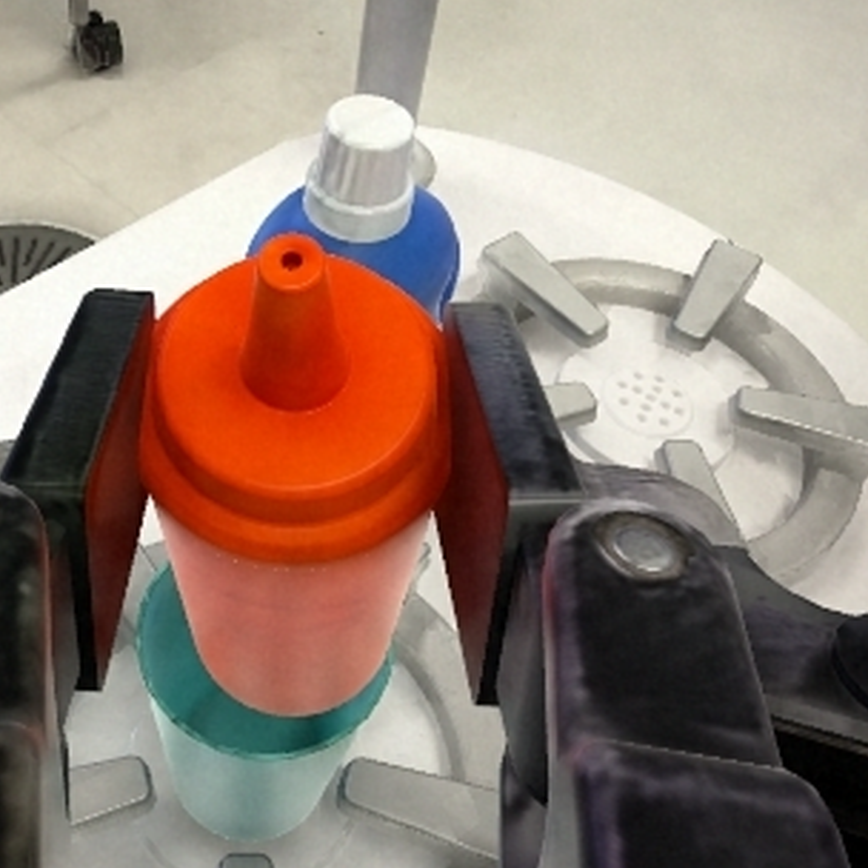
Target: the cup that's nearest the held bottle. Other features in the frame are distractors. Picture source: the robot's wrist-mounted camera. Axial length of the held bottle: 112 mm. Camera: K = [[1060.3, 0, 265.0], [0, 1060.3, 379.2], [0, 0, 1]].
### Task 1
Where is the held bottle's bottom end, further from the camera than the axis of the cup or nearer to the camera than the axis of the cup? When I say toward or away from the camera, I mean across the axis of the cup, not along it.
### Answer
Nearer

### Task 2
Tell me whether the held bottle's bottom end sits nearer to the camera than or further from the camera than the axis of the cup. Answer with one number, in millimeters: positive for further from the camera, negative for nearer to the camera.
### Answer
-3.9

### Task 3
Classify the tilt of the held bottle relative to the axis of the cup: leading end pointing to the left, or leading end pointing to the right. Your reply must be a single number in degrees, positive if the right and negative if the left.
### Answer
2

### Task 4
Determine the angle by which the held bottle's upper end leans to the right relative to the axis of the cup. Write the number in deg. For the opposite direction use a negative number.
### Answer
-2

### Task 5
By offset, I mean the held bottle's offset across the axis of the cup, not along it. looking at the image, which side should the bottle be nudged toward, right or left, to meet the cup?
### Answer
left

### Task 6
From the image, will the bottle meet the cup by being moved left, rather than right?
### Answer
Yes

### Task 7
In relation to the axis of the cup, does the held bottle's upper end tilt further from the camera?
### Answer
No

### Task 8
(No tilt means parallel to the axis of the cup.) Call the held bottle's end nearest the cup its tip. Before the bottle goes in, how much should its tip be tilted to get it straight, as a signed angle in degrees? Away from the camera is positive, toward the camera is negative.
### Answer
-13°

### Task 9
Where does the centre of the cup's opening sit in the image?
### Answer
(265, 631)

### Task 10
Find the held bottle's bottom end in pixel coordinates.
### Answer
(292, 614)

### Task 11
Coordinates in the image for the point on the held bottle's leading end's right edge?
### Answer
(392, 627)

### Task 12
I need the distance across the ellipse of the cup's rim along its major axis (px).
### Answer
246 px

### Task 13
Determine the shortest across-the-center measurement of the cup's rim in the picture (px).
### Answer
225 px

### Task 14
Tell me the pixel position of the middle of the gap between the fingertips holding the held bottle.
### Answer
(292, 371)

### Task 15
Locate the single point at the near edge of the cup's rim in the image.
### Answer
(248, 752)

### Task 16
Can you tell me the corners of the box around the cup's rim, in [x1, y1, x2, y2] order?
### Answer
[142, 526, 388, 753]

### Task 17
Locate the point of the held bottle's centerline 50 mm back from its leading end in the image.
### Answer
(293, 516)

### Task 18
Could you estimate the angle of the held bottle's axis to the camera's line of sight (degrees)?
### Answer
15 degrees

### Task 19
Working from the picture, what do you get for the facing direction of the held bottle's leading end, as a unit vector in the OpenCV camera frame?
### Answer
[0.02, 0.46, 0.89]

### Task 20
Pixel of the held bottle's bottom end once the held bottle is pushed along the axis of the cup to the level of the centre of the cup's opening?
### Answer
(286, 653)

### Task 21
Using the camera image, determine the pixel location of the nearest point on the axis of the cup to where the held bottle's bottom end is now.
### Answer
(270, 591)

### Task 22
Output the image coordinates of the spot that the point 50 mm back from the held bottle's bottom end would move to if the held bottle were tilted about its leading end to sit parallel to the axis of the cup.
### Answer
(318, 444)
